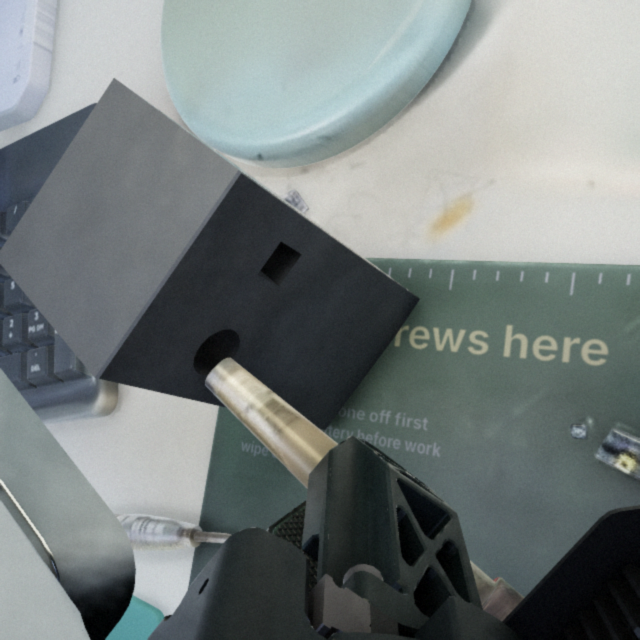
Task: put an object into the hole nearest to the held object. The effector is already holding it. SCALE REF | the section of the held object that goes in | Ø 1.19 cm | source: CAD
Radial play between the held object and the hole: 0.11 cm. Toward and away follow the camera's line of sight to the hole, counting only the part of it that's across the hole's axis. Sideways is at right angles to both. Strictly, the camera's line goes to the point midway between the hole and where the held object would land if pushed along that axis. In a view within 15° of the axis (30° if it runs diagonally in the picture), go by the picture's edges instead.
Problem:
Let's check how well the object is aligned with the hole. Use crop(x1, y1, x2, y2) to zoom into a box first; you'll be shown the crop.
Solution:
crop(110, 220, 380, 490)
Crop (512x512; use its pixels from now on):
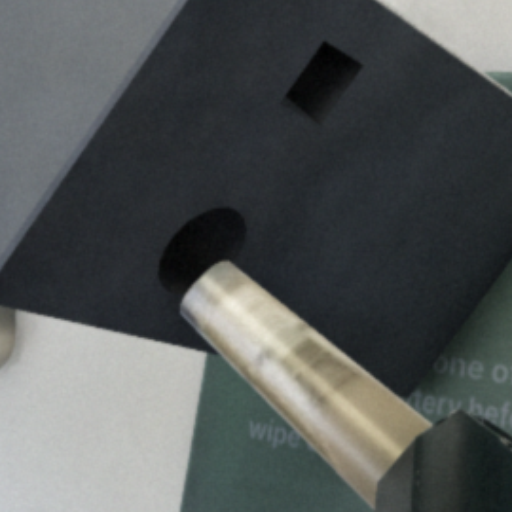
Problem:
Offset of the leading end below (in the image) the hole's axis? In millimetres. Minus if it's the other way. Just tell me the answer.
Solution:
3.2
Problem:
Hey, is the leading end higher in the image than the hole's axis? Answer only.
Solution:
no
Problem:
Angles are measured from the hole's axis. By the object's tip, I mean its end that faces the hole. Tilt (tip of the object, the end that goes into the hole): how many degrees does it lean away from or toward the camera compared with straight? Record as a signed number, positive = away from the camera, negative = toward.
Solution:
-18°
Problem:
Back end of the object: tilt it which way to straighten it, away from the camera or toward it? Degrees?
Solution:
Toward the camera, 18°
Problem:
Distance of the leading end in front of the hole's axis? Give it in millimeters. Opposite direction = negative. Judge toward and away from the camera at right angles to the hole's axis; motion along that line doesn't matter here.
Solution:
4.9
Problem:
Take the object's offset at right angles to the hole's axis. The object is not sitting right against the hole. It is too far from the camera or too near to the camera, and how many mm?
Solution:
Too near to the camera, by 4.9 mm.
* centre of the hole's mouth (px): (203, 251)
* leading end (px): (203, 286)
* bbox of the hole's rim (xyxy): [158, 207, 245, 294]
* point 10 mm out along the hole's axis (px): (247, 295)
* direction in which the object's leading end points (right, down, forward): [-0.74, -0.63, 0.23]
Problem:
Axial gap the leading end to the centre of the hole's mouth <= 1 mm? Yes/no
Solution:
no
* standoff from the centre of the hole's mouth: 7.5 mm
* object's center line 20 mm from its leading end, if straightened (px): (300, 384)
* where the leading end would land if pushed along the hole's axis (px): (170, 252)
